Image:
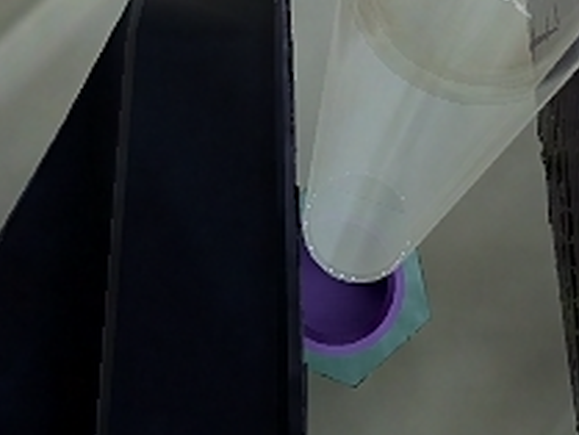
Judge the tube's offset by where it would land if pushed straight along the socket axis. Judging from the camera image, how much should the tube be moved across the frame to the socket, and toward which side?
3.3 mm toward the left

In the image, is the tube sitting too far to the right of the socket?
Yes

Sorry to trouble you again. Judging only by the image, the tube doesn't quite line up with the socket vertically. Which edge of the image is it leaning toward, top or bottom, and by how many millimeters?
Top, 7.4 mm

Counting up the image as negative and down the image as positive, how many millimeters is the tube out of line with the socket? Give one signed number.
-7.4 mm

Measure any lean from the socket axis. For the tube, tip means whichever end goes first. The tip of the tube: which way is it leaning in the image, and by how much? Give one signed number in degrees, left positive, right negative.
2°

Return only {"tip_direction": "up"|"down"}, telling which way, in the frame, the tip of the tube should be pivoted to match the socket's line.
{"tip_direction": "up"}
